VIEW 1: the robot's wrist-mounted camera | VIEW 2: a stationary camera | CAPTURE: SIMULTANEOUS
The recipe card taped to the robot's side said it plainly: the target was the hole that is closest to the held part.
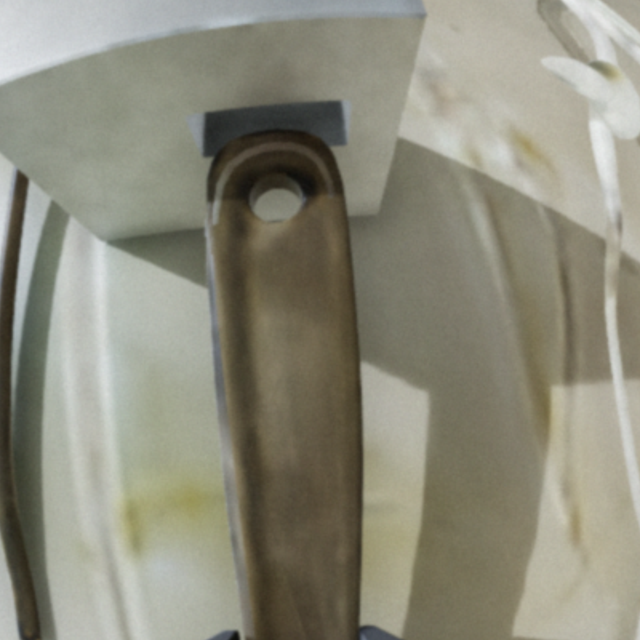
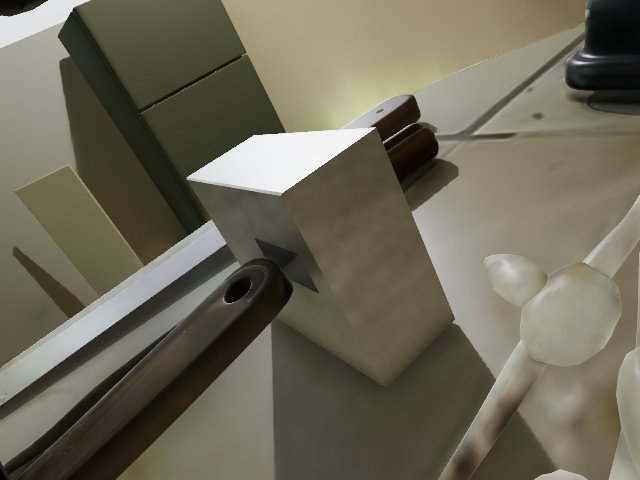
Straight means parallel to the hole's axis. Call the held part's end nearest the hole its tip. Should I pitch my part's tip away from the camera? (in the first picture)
Yes.
